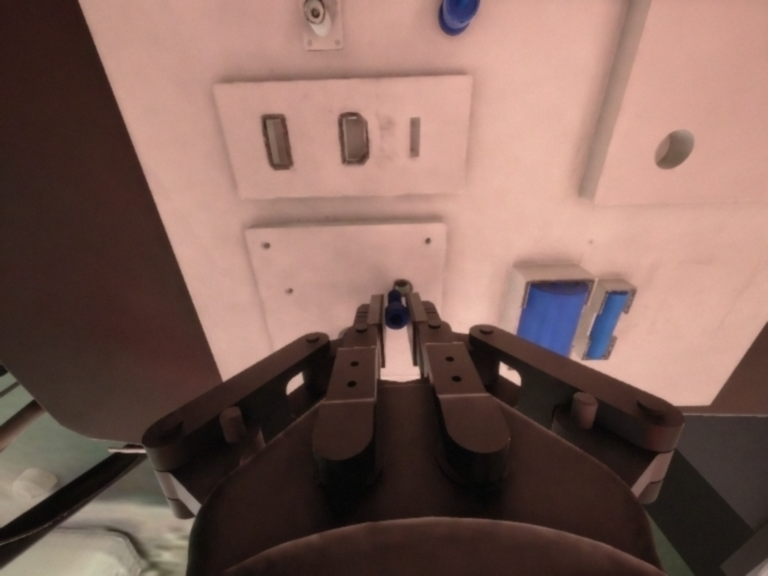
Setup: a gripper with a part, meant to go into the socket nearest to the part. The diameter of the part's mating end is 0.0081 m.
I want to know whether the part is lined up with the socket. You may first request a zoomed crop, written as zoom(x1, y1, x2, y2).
zoom(360, 250, 460, 350)
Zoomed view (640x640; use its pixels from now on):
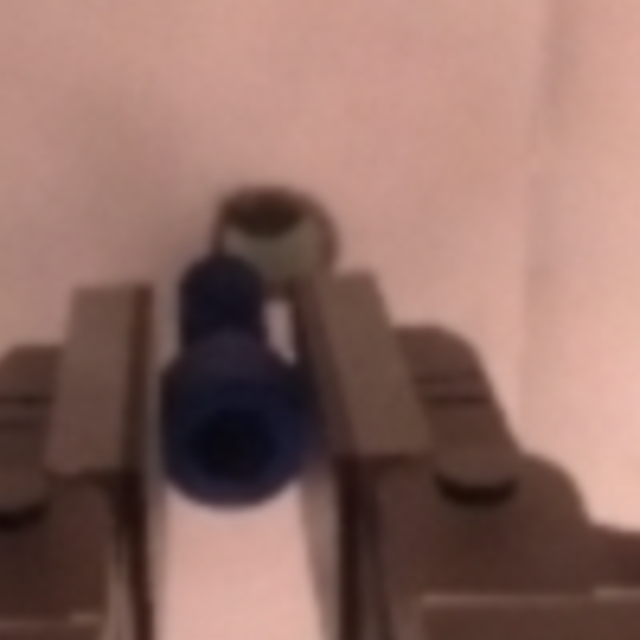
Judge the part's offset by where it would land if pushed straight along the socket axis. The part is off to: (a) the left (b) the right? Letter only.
a
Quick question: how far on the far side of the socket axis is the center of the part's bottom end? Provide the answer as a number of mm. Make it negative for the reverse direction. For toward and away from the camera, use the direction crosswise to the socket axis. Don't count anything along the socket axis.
4
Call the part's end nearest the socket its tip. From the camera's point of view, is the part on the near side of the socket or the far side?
The far side.
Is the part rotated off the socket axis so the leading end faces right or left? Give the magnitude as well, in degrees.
0°
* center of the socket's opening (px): (271, 245)
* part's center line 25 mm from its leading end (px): (230, 428)
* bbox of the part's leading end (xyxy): [177, 250, 263, 327]
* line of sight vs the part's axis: 27°
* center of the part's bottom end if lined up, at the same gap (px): (272, 250)
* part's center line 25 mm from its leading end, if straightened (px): (231, 435)
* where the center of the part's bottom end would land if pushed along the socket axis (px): (219, 283)
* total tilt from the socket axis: 2°
